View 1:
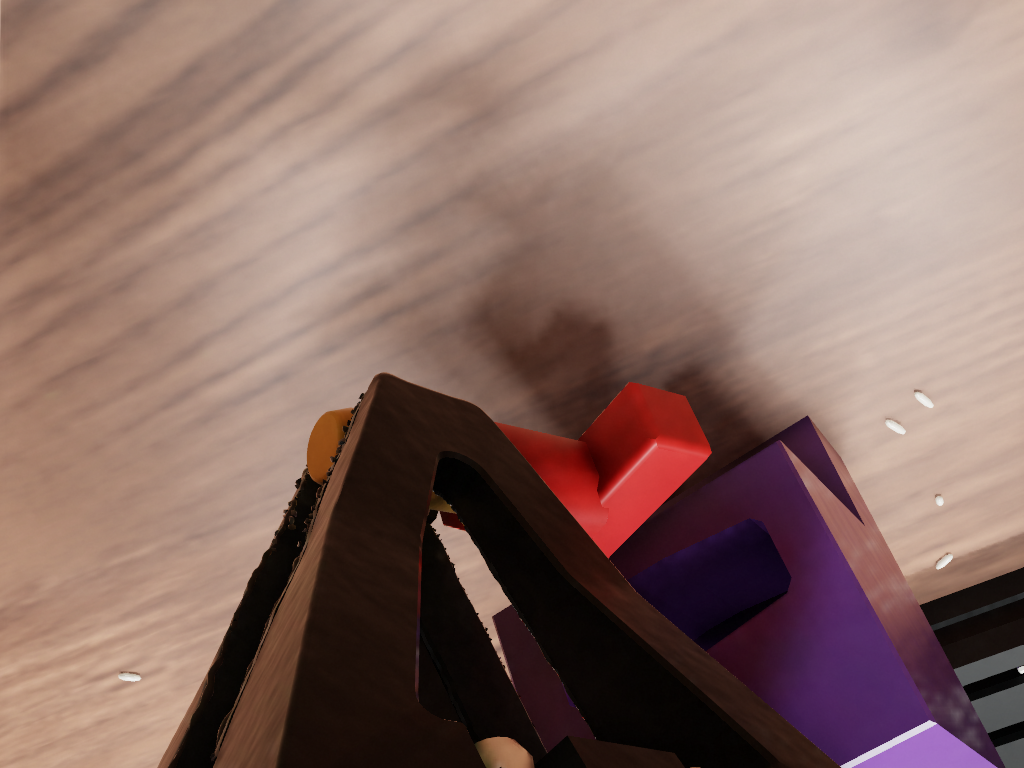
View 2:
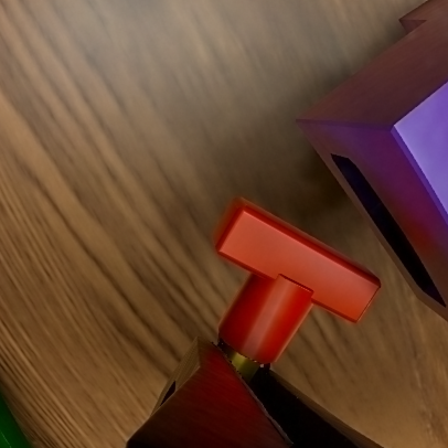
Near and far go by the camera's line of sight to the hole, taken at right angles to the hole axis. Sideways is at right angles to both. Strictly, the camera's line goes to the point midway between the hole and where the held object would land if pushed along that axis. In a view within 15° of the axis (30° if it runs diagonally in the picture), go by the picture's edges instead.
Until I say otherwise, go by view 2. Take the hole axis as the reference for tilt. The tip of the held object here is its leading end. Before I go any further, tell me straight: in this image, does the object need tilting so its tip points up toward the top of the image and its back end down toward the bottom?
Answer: No
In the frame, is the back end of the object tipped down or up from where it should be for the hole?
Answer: down
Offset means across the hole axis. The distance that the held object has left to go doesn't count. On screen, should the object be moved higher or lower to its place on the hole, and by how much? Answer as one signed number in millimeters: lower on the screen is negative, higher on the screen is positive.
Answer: -10 mm
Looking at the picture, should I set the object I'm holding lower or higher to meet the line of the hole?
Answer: lower
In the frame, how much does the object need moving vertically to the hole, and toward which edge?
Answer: 10 mm, toward the bottom edge
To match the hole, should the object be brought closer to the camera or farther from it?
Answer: Closer
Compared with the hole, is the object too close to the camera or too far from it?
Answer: Too far
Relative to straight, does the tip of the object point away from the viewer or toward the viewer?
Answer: toward
